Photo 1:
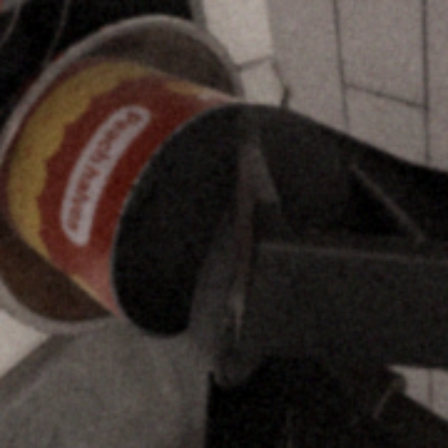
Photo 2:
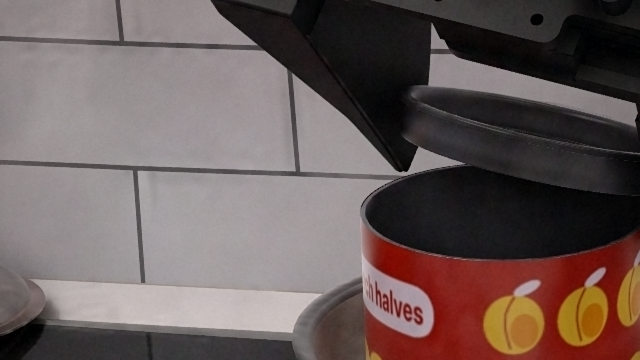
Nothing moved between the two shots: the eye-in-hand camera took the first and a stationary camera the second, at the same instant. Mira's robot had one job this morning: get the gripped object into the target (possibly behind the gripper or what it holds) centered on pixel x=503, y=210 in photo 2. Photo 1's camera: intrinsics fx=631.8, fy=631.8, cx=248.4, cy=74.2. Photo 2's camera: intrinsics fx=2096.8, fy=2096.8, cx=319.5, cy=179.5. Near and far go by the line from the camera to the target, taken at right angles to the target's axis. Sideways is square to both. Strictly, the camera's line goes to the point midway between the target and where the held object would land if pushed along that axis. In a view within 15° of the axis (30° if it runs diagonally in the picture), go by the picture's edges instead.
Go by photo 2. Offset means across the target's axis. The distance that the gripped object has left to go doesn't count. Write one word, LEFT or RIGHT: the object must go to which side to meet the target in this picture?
LEFT
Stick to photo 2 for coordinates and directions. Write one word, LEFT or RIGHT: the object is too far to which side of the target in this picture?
RIGHT
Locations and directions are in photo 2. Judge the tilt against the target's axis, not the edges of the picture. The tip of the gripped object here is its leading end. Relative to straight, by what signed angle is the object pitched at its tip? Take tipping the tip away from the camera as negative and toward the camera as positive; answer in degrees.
+10°
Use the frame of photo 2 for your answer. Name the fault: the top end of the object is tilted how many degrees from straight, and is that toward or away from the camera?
10 degrees away from the camera
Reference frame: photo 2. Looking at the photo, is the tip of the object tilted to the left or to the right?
To the left.
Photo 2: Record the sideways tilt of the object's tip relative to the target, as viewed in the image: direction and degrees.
Left, 13°
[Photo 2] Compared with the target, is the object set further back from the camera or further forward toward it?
Further back
